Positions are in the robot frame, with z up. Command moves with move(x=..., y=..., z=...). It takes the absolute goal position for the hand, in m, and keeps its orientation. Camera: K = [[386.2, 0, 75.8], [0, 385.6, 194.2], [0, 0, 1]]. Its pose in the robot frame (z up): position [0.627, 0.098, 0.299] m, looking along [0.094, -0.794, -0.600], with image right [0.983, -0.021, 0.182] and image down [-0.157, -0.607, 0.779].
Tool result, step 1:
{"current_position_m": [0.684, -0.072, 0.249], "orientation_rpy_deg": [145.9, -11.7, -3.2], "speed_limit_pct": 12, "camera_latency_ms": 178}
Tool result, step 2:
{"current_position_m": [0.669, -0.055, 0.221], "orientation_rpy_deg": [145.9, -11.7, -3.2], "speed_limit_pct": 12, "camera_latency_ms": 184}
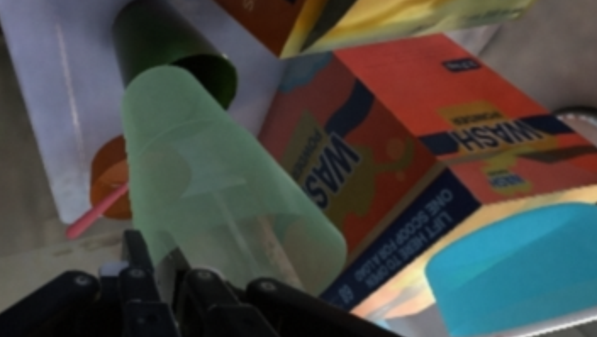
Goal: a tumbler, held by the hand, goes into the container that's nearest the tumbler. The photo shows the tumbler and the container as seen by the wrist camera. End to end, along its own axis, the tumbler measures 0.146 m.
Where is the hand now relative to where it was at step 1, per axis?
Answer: [-0.015, 0.017, -0.028]
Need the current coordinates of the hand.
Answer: [0.669, -0.055, 0.221]
